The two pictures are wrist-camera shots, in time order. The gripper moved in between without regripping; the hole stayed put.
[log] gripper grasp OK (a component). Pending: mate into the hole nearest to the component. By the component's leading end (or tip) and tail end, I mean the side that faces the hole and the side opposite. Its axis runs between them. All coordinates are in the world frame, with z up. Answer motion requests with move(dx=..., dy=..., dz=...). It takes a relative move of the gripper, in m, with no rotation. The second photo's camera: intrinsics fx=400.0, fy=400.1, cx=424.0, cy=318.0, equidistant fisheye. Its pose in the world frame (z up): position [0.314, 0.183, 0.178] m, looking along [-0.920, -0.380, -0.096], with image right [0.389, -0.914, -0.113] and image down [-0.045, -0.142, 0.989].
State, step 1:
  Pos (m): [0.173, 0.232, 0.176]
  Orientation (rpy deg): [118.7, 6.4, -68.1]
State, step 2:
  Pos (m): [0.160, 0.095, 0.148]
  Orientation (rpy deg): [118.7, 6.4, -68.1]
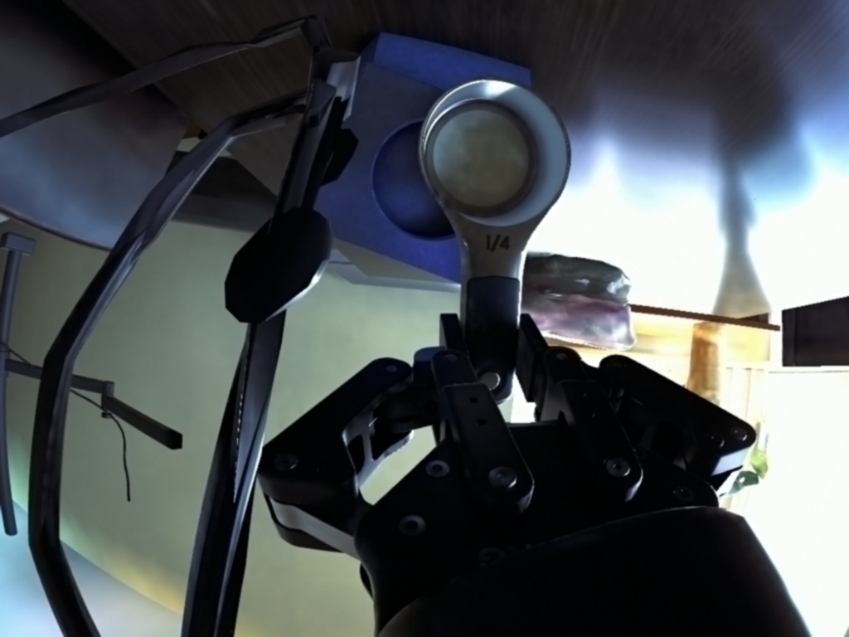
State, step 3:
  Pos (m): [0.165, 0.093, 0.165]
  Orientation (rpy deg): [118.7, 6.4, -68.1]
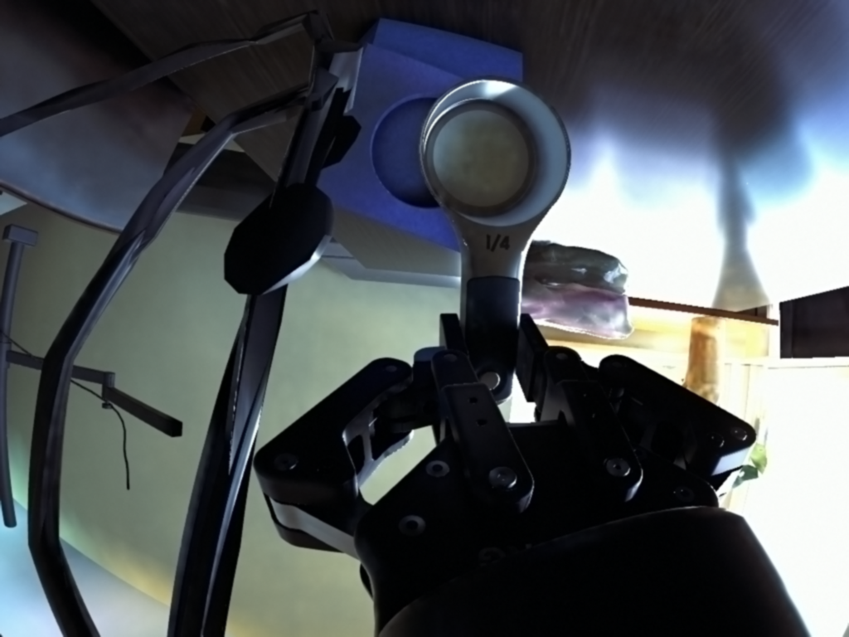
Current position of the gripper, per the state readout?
[0.165, 0.093, 0.165]
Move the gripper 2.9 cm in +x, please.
move(dx=0.029, dy=0.000, dz=0.000)
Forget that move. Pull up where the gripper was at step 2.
[0.160, 0.095, 0.148]
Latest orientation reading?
[118.7, 6.4, -68.1]
